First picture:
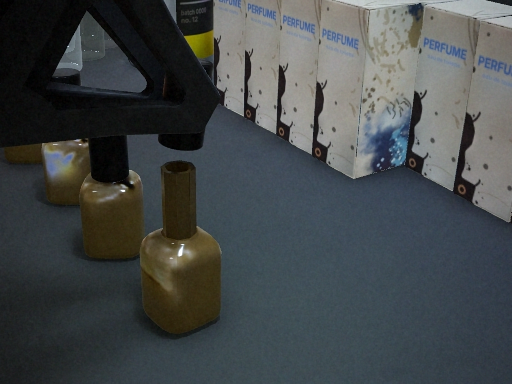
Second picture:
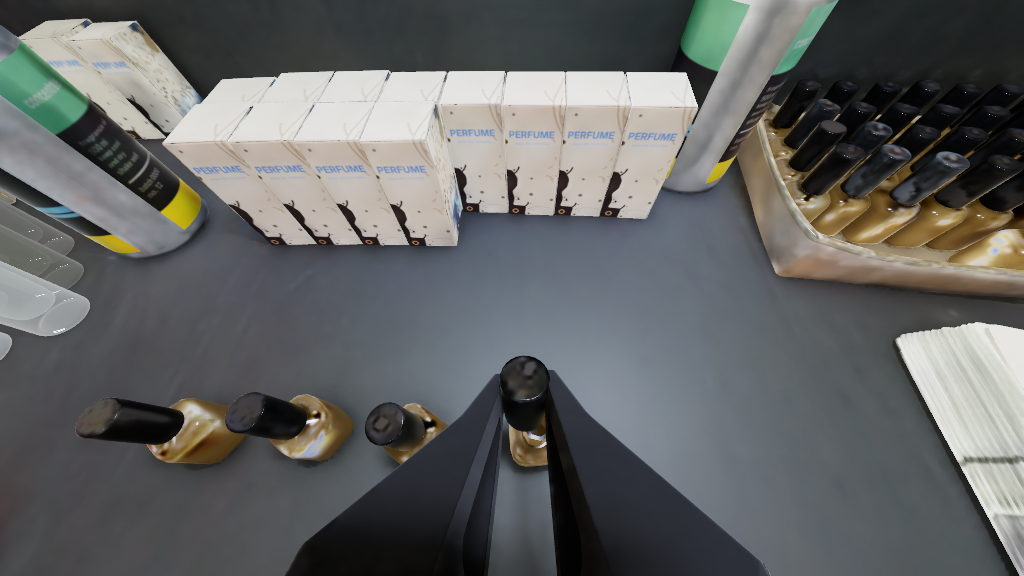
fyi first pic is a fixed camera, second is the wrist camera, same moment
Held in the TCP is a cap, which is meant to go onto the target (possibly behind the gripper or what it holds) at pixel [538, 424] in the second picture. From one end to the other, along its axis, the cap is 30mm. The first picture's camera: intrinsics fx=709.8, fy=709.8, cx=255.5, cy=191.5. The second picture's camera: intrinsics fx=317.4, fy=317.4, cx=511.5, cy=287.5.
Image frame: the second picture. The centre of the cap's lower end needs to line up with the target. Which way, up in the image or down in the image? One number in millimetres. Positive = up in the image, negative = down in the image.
-4

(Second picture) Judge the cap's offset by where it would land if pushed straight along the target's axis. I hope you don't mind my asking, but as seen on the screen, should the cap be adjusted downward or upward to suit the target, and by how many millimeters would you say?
Downward, 4 mm

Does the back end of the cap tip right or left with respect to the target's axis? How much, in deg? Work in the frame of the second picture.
0°

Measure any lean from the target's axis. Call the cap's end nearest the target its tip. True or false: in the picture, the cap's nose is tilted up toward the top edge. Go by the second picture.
False

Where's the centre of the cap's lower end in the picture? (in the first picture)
(180, 144)

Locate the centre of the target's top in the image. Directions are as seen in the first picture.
(178, 167)

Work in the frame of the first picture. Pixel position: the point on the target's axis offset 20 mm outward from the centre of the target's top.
(176, 111)

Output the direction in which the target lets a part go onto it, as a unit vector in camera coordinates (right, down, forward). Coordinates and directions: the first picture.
[-0.02, 0.90, 0.44]

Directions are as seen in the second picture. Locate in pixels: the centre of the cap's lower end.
(524, 410)

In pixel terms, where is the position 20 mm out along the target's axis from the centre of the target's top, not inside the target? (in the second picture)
(540, 415)

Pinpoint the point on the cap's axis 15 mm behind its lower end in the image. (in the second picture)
(524, 395)

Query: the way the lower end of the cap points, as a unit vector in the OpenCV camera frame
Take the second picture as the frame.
[0.03, 0.64, 0.76]

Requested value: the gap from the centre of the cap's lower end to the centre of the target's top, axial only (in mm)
6

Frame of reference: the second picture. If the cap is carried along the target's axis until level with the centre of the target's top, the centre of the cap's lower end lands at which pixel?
(524, 413)

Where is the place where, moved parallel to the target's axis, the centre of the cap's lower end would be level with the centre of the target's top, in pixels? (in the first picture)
(180, 159)

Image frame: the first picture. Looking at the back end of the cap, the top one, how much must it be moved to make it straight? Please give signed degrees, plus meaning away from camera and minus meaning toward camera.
-5°

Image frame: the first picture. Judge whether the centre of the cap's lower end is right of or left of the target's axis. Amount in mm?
1 mm right

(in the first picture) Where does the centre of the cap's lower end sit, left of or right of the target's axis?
right

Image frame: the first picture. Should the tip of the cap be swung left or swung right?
It should be swung right.

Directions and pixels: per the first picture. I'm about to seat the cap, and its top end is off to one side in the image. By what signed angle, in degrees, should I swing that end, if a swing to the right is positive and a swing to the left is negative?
-8°
